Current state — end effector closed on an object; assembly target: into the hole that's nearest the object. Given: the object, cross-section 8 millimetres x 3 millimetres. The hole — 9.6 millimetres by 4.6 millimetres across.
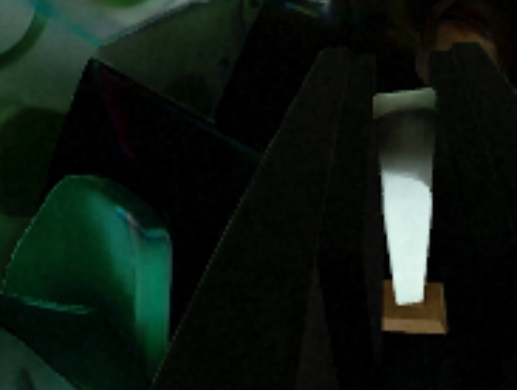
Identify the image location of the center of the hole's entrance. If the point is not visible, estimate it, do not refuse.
[411, 298]
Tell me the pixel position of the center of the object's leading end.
[409, 298]
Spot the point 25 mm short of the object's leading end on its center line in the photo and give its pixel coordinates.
[408, 278]
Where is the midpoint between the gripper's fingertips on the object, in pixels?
[404, 126]
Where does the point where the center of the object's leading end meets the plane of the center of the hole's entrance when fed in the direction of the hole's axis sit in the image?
[410, 299]
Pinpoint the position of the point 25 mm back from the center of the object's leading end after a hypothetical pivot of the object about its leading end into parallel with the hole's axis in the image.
[396, 279]
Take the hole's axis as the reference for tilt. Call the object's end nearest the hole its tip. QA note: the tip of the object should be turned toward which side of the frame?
Right
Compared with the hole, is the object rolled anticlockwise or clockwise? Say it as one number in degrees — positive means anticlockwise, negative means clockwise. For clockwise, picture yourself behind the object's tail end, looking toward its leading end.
13
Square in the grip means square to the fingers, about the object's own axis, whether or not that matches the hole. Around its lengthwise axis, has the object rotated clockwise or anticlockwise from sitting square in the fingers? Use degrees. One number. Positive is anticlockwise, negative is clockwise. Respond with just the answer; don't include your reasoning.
6
